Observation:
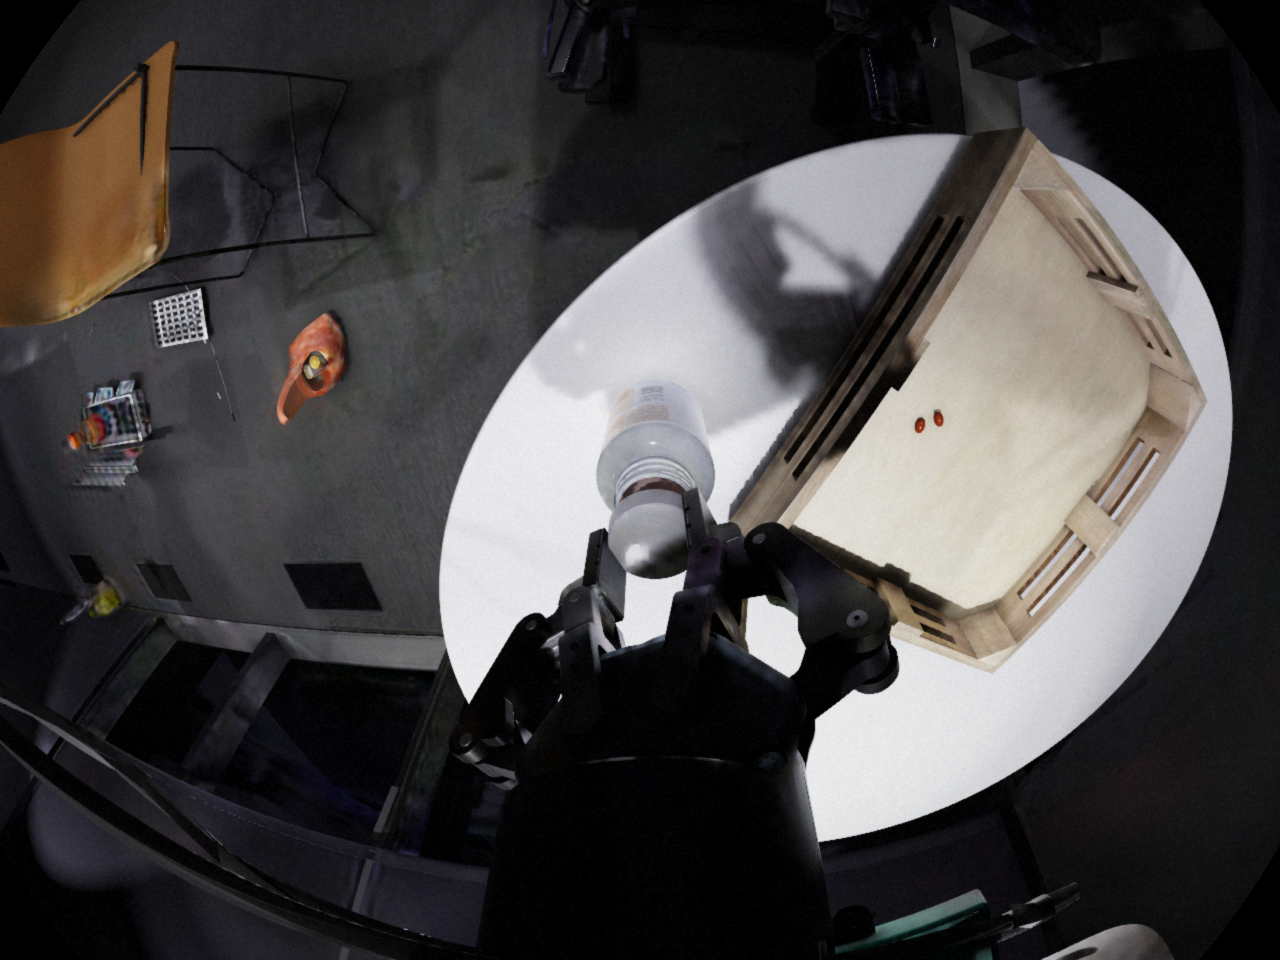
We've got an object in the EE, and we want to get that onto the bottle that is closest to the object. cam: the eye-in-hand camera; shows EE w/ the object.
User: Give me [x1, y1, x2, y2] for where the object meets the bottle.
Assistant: [550, 440, 730, 620]
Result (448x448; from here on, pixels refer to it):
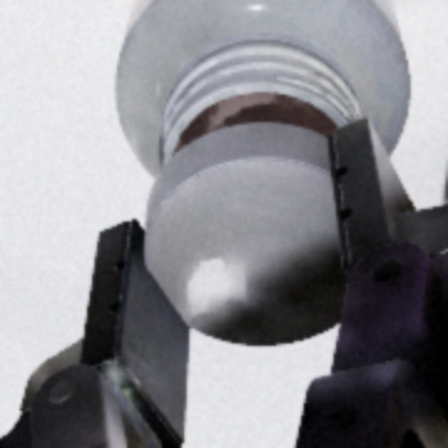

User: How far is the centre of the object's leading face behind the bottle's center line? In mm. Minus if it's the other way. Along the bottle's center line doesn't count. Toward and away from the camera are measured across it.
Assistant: 8

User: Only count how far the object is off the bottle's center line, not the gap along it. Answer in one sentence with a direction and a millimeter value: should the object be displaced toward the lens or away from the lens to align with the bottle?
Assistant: It should be displaced 8 mm toward the lens.

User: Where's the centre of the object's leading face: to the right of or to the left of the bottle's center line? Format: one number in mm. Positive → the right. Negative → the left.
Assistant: 0

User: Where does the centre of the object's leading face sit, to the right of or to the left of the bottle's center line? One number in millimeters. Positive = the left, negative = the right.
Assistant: 0

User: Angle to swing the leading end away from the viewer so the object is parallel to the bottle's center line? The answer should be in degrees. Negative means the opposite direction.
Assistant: 1

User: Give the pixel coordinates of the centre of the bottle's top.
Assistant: x=262, y=172

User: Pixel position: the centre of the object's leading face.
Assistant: x=262, y=220

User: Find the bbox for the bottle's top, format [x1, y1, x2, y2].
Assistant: [160, 82, 364, 254]

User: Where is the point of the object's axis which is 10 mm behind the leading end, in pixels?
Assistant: x=263, y=255

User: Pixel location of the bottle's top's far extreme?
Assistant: x=261, y=254

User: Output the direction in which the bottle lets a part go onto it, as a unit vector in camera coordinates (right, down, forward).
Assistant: [0.03, -0.49, 0.87]

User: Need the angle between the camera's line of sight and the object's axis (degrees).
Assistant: 36°

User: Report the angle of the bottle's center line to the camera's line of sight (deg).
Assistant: 33°

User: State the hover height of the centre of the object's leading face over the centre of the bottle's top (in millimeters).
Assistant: 4 mm

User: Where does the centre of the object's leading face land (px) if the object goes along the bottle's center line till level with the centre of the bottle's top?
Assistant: x=262, y=208

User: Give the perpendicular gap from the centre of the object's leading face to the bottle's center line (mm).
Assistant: 8 mm
